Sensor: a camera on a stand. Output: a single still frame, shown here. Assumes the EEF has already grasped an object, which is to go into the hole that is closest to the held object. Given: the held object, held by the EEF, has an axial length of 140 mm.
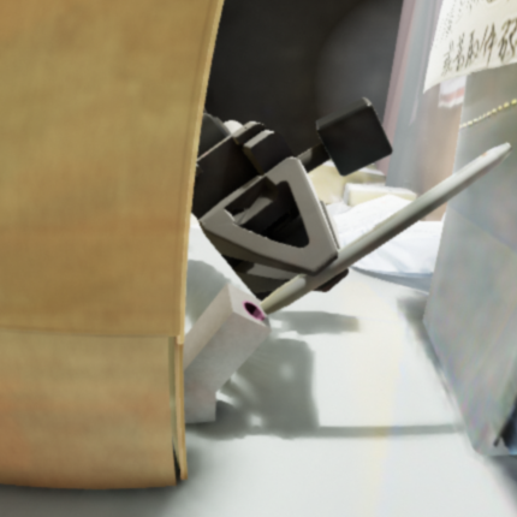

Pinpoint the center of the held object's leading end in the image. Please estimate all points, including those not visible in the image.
[263, 309]
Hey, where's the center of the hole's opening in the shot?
[253, 310]
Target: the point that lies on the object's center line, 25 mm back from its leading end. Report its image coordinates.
[311, 279]
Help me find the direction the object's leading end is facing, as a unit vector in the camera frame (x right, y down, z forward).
[-0.84, 0.54, -0.08]
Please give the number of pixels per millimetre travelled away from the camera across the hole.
0.9
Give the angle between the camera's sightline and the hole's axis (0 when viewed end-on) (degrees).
65°
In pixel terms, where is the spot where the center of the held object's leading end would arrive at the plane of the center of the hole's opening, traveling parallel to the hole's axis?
[258, 315]
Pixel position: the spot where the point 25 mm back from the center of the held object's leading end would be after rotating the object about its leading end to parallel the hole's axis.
[298, 268]
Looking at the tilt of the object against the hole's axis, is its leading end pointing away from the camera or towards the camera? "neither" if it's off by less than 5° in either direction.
Towards
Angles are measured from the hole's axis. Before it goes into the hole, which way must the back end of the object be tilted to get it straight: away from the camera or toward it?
The back end must be tilted 11° toward the camera.
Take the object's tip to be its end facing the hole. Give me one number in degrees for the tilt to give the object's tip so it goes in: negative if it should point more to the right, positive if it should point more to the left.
-17°
